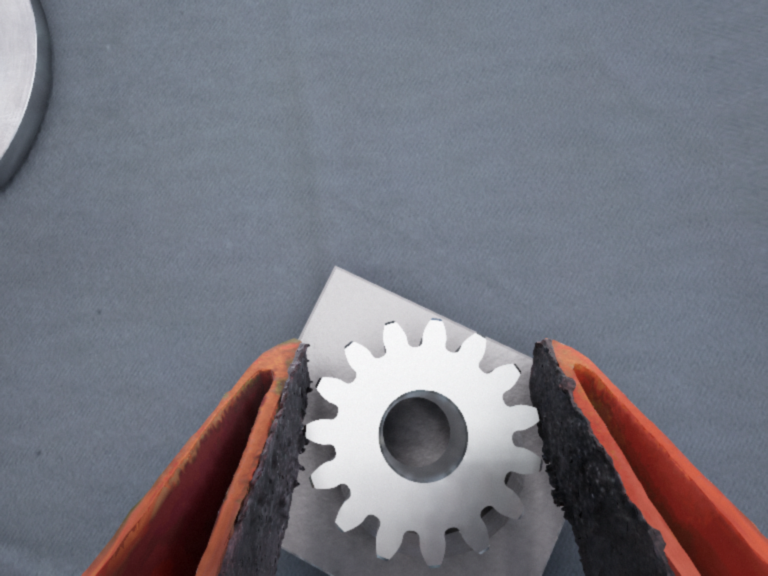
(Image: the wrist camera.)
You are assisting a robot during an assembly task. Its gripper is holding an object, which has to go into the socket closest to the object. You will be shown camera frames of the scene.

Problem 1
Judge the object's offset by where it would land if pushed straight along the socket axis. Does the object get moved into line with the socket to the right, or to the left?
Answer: right

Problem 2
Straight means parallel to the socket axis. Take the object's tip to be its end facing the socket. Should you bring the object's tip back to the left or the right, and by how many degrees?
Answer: The right, 3°

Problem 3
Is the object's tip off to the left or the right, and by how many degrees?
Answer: The left, 3°

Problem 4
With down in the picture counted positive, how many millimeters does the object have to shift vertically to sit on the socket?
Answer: 6.8 mm

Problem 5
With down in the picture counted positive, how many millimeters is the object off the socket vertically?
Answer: -6.8 mm

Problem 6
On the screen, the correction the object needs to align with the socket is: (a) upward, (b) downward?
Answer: (b) downward

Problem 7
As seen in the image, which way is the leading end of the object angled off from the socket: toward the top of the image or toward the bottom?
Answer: bottom

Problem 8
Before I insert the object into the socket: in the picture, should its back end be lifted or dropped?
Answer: Dropped
